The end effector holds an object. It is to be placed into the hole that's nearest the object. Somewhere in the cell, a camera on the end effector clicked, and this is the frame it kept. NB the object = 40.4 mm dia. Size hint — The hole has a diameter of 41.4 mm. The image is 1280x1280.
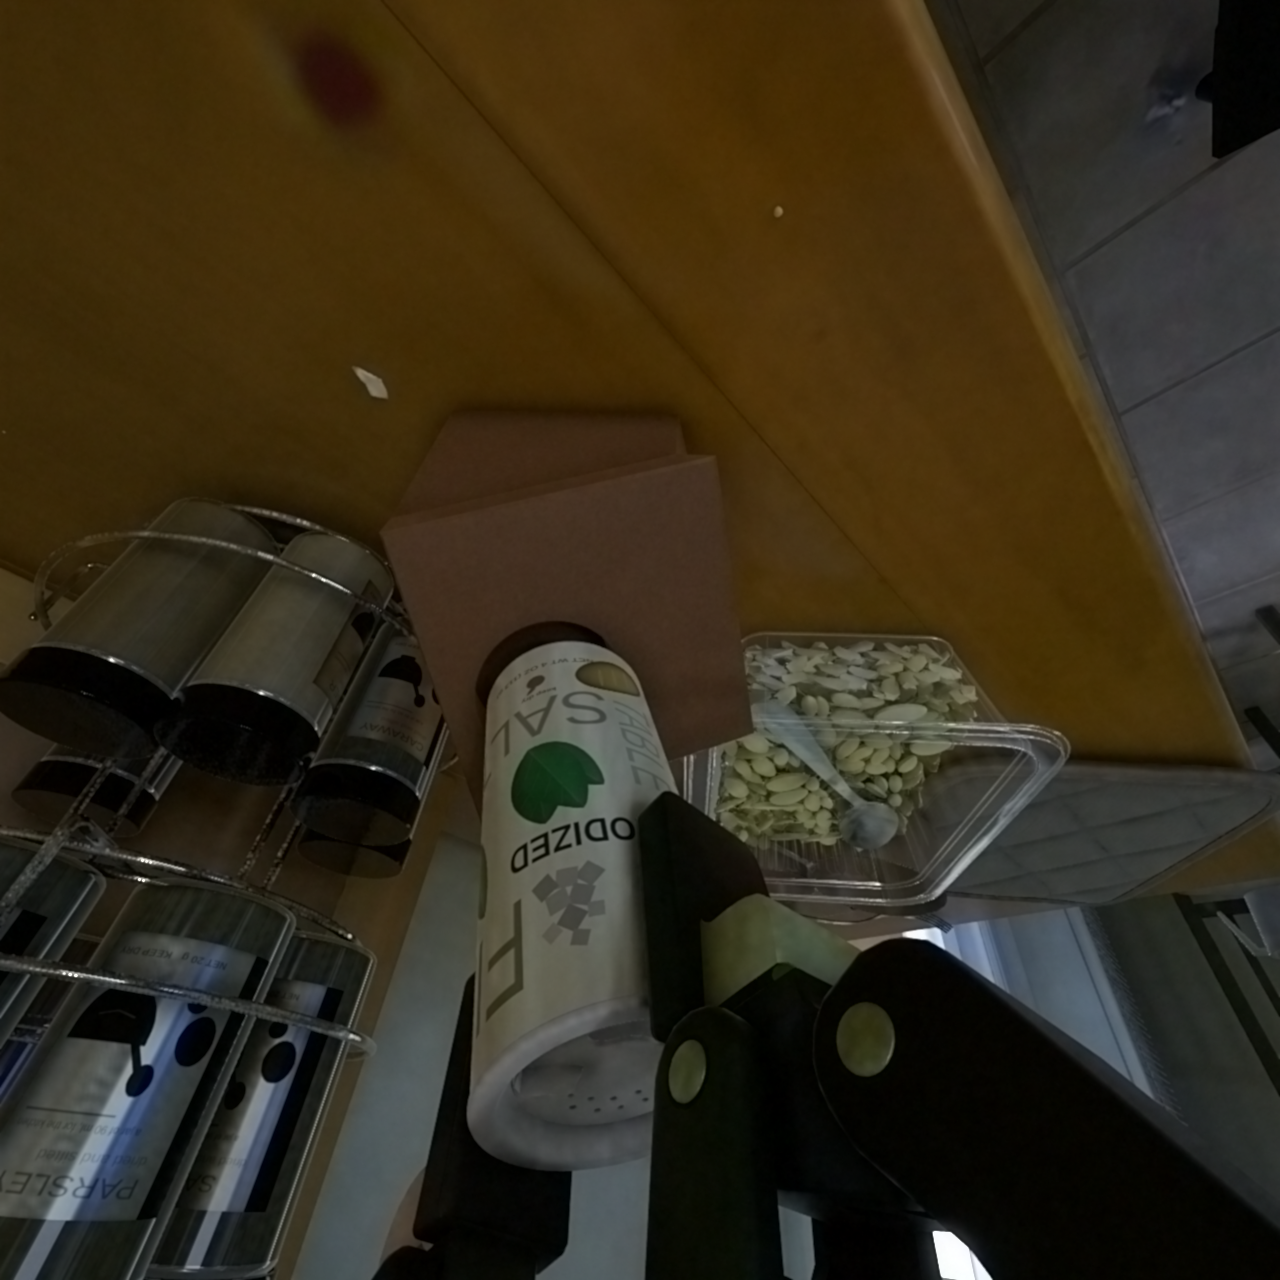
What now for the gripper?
Swing the object's tail end 9° to the right and 8° toward the viewer, pivoting on its leading end. Move the object 0.0021 m to the left and 0.0010 m toward the viewer. Then push it straight in.
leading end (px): (566, 705)
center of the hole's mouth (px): (552, 693)
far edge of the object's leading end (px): (590, 758)
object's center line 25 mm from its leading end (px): (575, 767)
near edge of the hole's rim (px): (523, 627)
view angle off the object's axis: 35°
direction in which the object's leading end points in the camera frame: [-0.19, -0.47, 0.86]
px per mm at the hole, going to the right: 3.7
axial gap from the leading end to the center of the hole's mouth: 0.0084 m
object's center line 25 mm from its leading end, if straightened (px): (585, 748)
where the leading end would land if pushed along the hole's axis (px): (560, 693)
